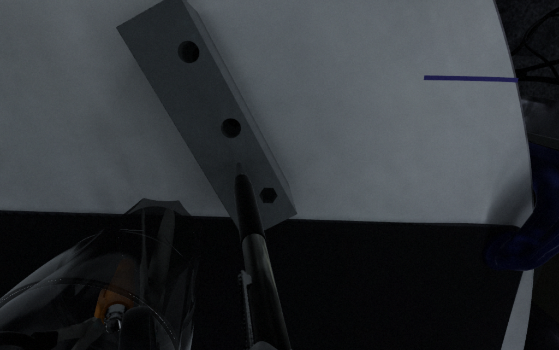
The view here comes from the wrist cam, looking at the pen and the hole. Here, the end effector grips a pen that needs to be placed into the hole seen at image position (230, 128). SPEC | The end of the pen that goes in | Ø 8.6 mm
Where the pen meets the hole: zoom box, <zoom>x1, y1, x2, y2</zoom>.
<zoom>170, 100, 310, 240</zoom>
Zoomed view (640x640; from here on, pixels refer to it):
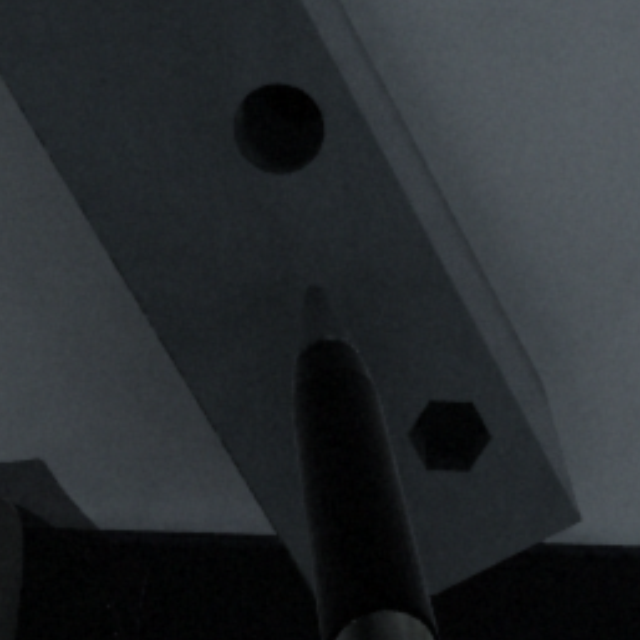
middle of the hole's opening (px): [279, 129]
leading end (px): [314, 294]
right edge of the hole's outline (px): [324, 128]
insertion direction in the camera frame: [-0.06, -0.28, 0.96]
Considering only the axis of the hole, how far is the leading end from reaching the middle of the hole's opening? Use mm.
Hard to tell when looking along the axis: about 0 to 11 mm. A look from the side would settle it.
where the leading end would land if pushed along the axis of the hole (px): [315, 285]
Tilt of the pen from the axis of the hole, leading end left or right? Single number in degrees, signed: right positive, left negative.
-7
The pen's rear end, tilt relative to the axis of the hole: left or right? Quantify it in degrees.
right, 7°
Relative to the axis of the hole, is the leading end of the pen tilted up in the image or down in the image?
up
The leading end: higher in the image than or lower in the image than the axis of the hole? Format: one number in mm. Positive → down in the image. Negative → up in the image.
18
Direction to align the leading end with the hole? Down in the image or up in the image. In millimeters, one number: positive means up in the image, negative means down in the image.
18
